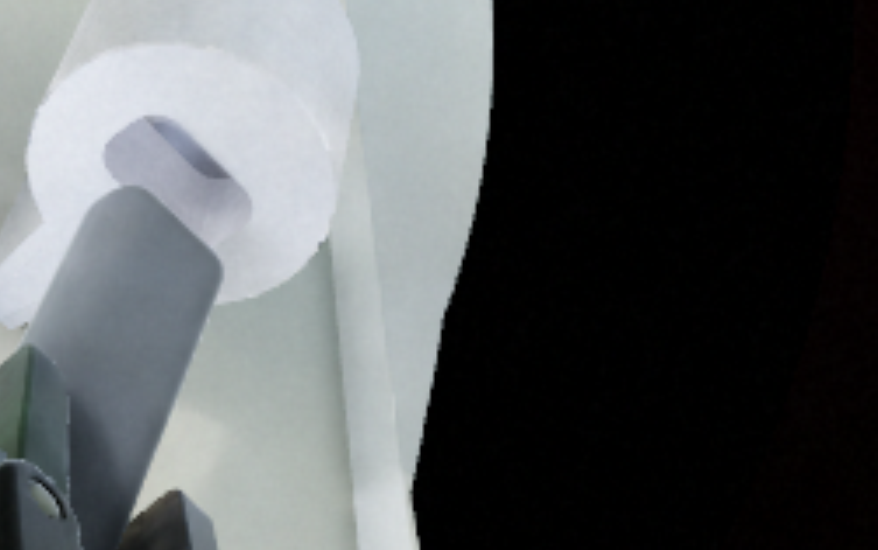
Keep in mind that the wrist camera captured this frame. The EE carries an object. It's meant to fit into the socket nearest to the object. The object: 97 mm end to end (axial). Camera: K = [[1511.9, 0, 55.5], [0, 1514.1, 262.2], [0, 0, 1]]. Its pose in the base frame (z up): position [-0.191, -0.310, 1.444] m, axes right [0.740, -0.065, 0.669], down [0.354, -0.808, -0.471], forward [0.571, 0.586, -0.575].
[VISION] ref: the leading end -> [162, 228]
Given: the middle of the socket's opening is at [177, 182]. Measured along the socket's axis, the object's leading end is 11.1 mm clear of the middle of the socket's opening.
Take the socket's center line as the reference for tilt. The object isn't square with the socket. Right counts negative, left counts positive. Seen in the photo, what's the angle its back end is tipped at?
4°

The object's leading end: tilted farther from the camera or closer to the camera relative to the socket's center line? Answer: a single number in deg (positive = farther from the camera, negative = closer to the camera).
-9

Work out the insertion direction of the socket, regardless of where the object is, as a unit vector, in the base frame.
[0.41, 0.91, 0.00]

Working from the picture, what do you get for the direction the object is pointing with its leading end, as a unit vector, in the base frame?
[0.39, 0.91, 0.17]

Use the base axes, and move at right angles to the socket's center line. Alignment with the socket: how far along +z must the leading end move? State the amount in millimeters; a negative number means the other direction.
+1.3

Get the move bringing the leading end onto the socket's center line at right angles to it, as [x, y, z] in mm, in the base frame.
[-0.8, 0.3, 1.3]

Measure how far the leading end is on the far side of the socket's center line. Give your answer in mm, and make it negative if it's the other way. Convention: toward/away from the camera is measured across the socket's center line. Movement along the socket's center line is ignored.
+1.6

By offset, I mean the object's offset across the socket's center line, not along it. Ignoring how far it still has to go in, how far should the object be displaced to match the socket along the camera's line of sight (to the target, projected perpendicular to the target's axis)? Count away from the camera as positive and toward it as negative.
-1.6 mm

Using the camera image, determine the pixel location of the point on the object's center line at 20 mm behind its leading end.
[123, 317]

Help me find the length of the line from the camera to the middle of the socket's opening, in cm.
24.9 cm

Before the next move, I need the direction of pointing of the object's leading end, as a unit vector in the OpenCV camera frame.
[0.34, -0.68, 0.65]

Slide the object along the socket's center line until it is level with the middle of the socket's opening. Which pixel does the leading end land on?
[175, 190]

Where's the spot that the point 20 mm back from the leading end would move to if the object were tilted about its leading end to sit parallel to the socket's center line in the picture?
[137, 306]
